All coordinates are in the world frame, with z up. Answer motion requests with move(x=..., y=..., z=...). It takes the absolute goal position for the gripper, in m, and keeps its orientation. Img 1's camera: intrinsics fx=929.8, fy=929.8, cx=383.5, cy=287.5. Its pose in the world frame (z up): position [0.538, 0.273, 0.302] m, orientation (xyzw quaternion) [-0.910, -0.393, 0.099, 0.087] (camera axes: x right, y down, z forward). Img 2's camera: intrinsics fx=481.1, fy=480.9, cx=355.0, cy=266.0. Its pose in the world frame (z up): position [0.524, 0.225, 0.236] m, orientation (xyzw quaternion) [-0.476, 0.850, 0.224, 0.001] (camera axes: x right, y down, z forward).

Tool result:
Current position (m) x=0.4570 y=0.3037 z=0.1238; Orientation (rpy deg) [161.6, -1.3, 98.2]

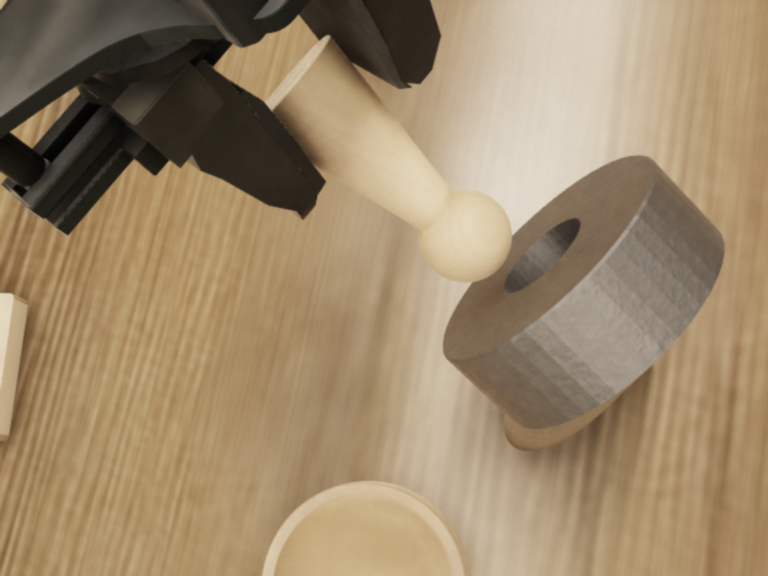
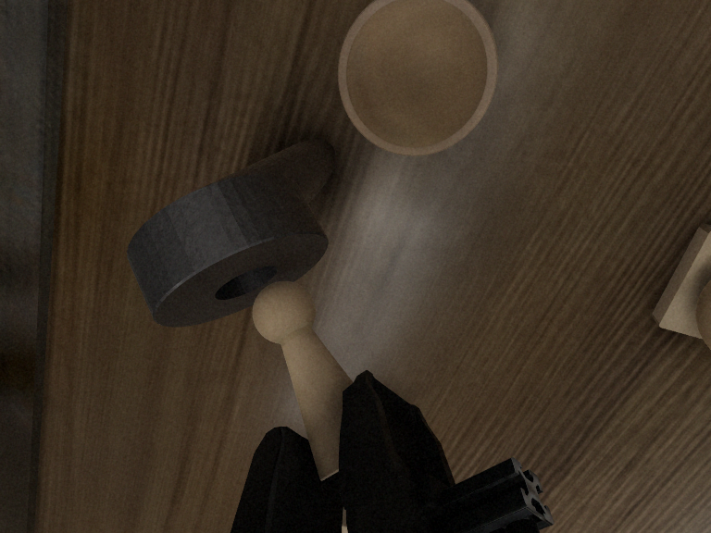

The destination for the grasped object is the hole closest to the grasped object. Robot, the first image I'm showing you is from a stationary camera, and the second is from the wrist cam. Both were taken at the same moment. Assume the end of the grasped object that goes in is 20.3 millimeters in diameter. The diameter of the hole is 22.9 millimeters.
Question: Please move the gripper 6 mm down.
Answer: move(x=0.4570, y=0.3037, z=0.1178)
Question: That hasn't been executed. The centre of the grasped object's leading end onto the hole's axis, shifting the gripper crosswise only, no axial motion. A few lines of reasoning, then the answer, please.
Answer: Now at x=0.4570 y=0.3037 z=0.1238
Move by x=-0.0011 y=0.0086 z=-0.0006
x: 0.4570 - 0.0011 = 0.4559
y: 0.3037 + 0.0086 = 0.3123
z: 0.1238 - 0.0006 = 0.1232
Final answer: move(x=0.4559, y=0.3123, z=0.1232)
